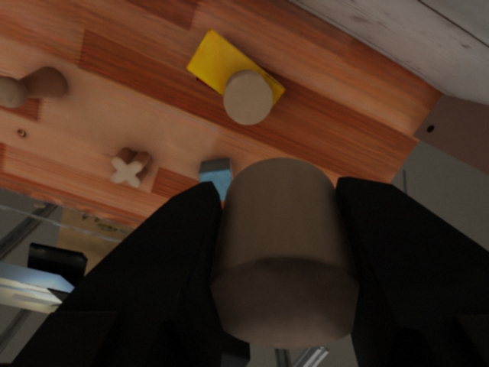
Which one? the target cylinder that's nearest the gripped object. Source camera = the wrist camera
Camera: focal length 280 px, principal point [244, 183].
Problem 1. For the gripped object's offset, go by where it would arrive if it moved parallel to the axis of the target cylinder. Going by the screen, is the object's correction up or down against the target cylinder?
The correction is up on the screen.
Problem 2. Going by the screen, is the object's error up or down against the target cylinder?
The error is down on the screen.
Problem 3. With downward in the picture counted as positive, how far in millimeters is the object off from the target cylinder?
+8.9 mm
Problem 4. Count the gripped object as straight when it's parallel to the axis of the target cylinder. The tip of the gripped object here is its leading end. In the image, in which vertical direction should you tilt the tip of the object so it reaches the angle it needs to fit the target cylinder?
Down
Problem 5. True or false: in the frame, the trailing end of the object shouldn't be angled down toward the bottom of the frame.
True
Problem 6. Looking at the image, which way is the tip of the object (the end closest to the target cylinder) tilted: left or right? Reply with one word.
right
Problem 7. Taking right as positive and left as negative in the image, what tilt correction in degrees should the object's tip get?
-7°
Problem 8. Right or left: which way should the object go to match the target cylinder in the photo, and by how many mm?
Left, 3.0 mm
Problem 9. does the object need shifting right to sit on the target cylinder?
no
